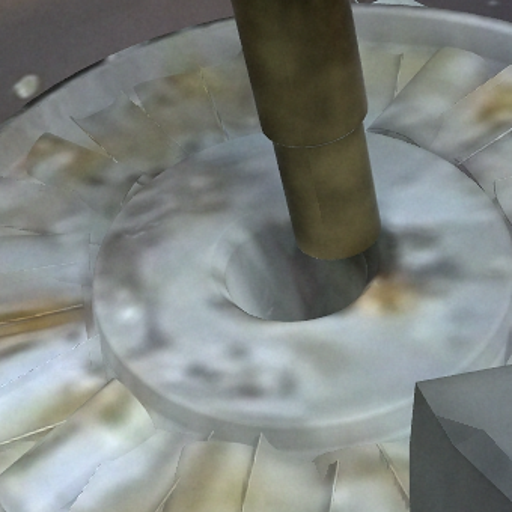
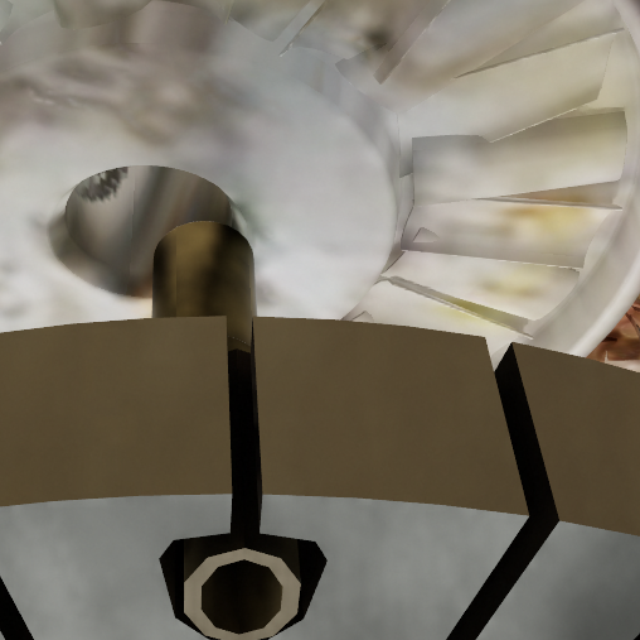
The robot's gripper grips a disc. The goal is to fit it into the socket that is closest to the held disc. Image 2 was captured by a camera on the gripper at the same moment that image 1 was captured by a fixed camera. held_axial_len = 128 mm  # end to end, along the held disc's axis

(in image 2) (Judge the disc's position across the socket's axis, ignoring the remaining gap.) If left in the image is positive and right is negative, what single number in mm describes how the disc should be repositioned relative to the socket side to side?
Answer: +7.3 mm

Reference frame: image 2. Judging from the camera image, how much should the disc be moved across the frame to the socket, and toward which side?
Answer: 7.3 mm toward the left

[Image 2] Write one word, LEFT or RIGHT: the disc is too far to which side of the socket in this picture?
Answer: RIGHT

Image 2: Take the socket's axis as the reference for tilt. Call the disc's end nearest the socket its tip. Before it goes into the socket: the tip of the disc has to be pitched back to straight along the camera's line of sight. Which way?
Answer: Toward the lens

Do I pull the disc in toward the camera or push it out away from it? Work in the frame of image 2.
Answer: Pull it in toward the camera, 2.6 mm.

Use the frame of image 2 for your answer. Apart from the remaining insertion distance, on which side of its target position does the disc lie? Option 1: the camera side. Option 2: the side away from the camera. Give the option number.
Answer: 2

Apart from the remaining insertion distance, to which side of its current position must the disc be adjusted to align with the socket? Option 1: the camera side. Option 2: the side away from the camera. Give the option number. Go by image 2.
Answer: 1
